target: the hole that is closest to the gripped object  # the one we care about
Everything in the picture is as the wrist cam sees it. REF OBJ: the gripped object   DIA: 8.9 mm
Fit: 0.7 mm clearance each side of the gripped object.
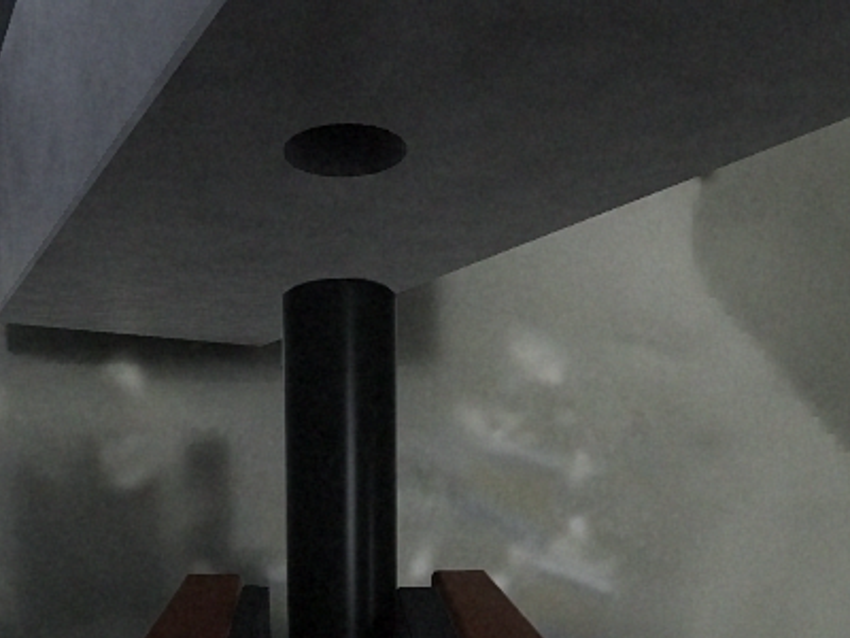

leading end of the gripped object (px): (338, 292)
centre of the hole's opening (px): (344, 152)
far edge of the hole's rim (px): (344, 177)
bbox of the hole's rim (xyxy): [282, 123, 406, 177]
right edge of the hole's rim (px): (407, 151)
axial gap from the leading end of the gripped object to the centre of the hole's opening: 12 mm
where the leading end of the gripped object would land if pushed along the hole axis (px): (336, 119)
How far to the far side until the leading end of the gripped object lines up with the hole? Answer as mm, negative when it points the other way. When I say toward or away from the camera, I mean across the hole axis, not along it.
6
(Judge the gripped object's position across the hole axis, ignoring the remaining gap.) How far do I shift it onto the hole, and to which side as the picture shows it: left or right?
1 mm to the right
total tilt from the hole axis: 2°
